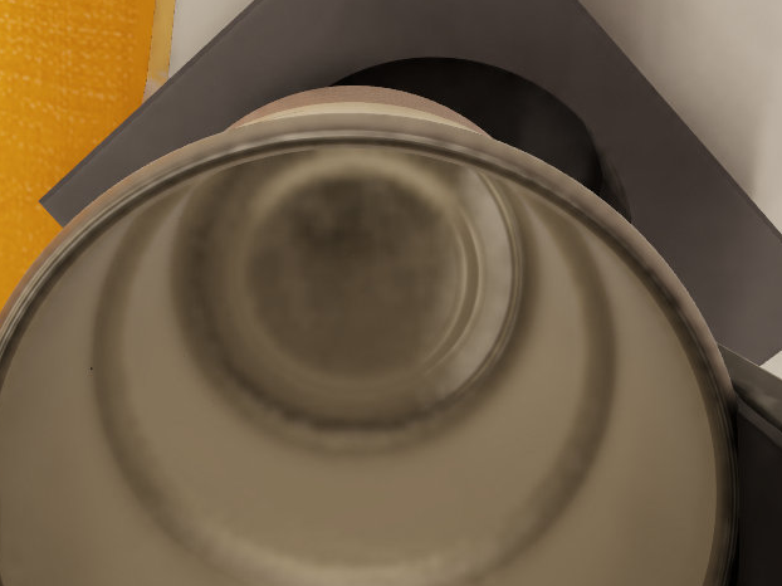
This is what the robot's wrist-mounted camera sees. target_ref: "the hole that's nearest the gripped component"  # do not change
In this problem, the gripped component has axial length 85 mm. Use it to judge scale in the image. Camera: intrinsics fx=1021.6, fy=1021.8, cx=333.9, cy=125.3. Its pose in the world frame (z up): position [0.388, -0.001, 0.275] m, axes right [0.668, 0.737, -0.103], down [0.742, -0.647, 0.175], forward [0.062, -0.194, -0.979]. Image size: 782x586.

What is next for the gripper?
Swing the gripped component's tail end 4° left and 3° away from the camera, pivoting on its leading end. Shift the gripped component 13.5 mm right and 4.6 mm toward the camera. Then push it straight in.

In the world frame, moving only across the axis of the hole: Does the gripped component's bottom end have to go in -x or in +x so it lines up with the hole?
+x

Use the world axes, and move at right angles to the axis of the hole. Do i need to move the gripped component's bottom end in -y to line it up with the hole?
No

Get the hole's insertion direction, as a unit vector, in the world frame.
[0.00, 0.00, -1.00]

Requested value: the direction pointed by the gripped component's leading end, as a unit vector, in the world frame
[-0.02, -0.09, -1.00]

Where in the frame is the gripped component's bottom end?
[353, 273]

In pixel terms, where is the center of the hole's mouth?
[432, 253]

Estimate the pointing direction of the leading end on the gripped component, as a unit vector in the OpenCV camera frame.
[0.02, -0.14, 0.99]

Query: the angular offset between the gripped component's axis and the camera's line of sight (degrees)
16

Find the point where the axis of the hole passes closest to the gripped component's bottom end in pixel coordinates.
[432, 261]

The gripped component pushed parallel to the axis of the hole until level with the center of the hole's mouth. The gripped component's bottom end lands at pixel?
[355, 265]
